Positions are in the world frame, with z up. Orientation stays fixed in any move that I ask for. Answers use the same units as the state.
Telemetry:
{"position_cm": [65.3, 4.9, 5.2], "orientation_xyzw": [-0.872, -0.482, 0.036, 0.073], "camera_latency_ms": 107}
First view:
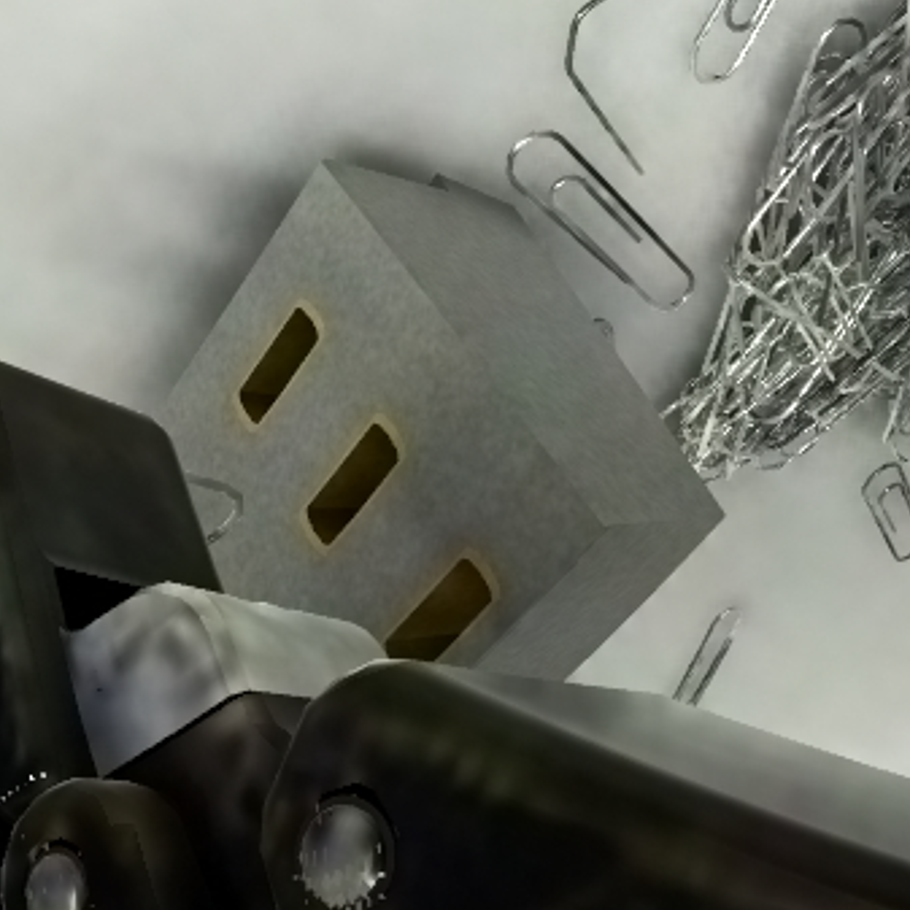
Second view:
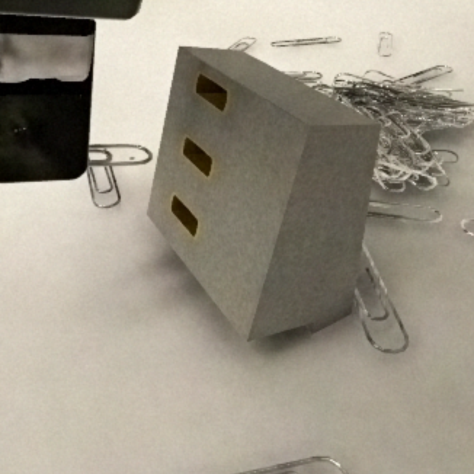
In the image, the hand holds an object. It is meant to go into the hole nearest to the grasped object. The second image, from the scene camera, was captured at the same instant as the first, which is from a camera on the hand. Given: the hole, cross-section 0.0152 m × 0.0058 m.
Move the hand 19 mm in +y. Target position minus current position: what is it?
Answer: [0.0, 1.9, 0.0]
